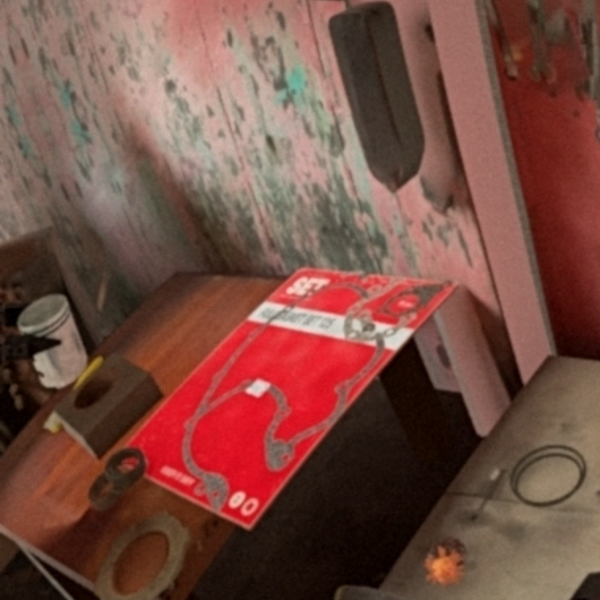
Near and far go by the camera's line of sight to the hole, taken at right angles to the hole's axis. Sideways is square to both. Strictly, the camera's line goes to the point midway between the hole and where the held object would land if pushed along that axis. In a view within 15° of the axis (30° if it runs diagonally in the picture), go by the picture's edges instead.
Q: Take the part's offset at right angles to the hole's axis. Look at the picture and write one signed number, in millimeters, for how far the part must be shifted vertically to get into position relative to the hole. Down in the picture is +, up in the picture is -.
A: -16.5 mm

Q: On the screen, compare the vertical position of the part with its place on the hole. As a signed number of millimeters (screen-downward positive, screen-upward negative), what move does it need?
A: -16.5 mm

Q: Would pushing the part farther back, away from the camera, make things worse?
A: Yes

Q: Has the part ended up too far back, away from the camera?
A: Yes

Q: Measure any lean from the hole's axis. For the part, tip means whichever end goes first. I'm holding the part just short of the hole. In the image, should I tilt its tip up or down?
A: Up

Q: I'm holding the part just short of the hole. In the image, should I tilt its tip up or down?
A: Up

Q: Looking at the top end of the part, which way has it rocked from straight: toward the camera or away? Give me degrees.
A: Toward the camera, 8°
